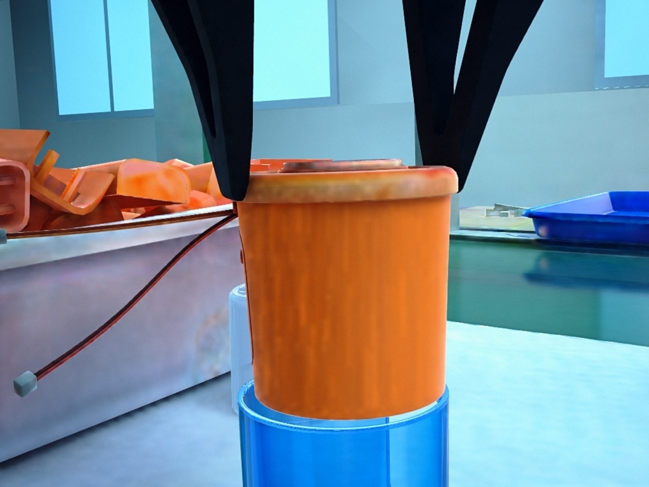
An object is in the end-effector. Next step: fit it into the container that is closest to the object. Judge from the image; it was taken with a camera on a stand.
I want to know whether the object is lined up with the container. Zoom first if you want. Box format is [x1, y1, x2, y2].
[150, 50, 540, 440]
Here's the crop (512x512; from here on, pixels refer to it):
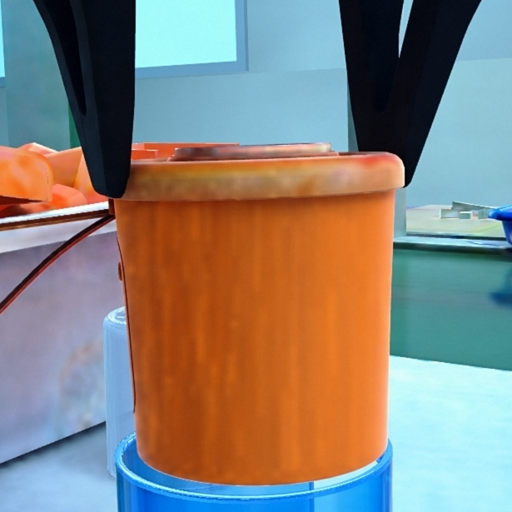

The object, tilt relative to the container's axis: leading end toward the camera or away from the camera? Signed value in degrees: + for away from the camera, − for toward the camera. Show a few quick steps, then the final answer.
If it were straight, the object would be seen about 72° from end-on
It's seen about 73° from end-on
Its top leans 73 - 72 = 1° away from the camera, so its leading end points toward the camera
Answer: -1

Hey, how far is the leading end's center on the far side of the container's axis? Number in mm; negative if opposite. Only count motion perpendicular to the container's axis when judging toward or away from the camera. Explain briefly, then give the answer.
Leading end at (261, 444), container at (252, 446)
Gap along the axis ≈ 1.7 mm
Pushed straight in, it lands at (262, 452)
Its miss has a component of 6.3 px toward the camera
Scale that way ≈ 1.63 px/mm
Offset = 6.3 / 1.63 = 3.9 mm
Answer: -3.9
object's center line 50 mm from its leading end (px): (253, 193)
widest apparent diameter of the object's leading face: 250 px
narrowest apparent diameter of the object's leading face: 75 px
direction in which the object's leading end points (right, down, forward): [0.03, 0.99, 0.11]
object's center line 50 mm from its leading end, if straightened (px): (254, 193)
